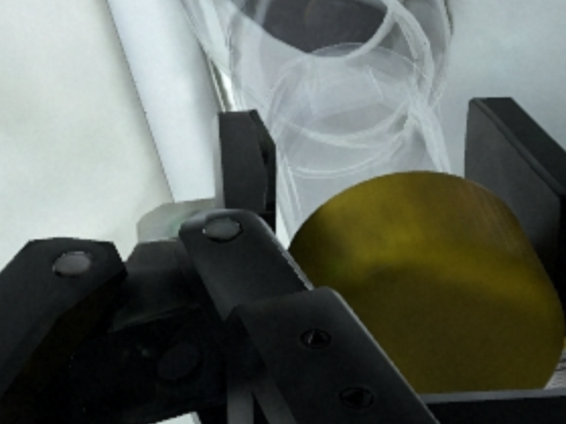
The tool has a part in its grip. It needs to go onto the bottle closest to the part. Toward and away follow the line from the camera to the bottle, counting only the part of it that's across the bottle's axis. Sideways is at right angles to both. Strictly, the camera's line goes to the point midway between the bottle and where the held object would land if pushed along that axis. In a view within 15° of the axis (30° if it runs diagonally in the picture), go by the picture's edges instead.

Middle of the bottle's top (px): (366, 175)
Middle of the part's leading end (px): (402, 272)
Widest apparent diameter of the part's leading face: 248 px
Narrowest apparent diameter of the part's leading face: 190 px
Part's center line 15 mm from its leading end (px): (430, 347)
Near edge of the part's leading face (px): (367, 177)
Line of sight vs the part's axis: 41 degrees
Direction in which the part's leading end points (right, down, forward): [-0.02, -0.45, 0.89]
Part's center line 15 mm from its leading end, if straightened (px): (426, 336)
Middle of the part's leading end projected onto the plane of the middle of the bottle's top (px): (369, 183)
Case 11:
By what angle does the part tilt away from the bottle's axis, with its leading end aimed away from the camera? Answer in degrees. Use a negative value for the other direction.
-7
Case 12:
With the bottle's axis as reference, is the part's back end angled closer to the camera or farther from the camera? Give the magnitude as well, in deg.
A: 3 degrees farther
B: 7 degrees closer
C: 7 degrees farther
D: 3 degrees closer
C
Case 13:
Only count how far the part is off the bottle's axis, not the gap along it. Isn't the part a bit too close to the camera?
No
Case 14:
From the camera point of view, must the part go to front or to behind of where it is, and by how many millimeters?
To front, 1.6 mm
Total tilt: 7 degrees
